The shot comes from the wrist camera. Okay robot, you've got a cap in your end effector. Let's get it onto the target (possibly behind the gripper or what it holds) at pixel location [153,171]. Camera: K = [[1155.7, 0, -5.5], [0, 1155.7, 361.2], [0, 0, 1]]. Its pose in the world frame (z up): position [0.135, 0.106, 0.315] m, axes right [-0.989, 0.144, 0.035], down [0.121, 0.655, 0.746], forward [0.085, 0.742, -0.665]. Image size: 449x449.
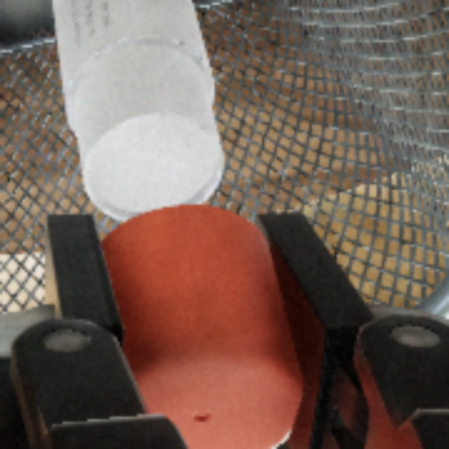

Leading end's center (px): x=177, y=275
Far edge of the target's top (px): x=163, y=222
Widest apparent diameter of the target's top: 142 px
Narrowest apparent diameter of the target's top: 108 px
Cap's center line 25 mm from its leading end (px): x=201, y=411
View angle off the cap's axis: 45°
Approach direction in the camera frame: [-0.03, -0.75, 0.66]
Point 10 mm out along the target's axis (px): x=161, y=211
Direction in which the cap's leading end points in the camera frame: [-0.02, -0.74, 0.67]
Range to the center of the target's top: 19.3 cm

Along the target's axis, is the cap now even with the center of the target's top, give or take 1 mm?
No
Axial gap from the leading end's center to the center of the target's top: 3.07 cm

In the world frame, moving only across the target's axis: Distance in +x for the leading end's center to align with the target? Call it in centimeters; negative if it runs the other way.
-0.02

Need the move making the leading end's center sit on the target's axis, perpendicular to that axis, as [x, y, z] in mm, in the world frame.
[-0.2, 6.2, 0.0]

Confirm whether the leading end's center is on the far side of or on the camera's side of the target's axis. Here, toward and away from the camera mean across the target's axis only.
Camera's side

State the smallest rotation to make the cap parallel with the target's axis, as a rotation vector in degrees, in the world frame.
[0, -1, 0]
